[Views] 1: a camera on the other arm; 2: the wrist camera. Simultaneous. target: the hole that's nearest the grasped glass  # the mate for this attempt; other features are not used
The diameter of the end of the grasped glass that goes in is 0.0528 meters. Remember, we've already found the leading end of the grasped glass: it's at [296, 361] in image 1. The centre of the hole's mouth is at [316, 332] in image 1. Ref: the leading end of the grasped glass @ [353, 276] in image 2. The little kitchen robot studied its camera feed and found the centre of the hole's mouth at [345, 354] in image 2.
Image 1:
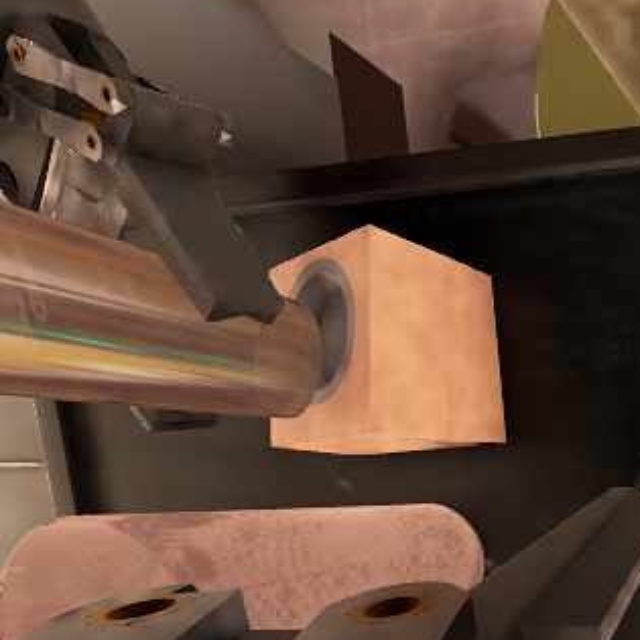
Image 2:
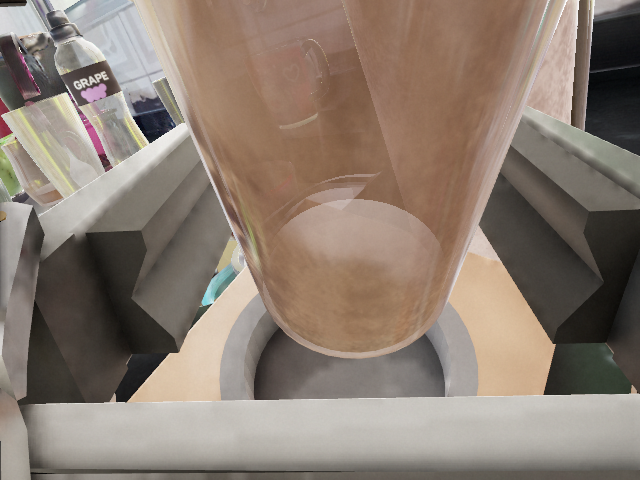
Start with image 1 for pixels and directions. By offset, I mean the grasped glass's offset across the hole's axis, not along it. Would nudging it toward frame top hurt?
No
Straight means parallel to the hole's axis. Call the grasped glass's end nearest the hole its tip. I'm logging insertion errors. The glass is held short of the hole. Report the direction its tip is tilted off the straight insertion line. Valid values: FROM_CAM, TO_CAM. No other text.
TO_CAM
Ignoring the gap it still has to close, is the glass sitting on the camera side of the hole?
Yes
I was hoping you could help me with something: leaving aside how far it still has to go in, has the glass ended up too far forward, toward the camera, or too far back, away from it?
forward
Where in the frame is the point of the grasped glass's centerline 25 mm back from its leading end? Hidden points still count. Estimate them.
[223, 346]
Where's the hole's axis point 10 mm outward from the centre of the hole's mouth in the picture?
[290, 325]
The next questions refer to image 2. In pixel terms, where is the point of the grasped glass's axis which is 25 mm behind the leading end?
[352, 211]
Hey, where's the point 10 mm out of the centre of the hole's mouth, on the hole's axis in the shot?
[343, 334]
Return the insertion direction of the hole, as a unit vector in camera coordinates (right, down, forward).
[0.09, 0.69, 0.72]
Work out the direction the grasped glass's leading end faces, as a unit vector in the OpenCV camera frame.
[0.07, 0.67, 0.74]
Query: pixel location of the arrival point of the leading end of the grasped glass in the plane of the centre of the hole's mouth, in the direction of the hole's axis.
[354, 298]
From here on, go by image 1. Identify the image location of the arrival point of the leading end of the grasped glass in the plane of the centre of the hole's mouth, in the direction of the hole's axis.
[323, 367]
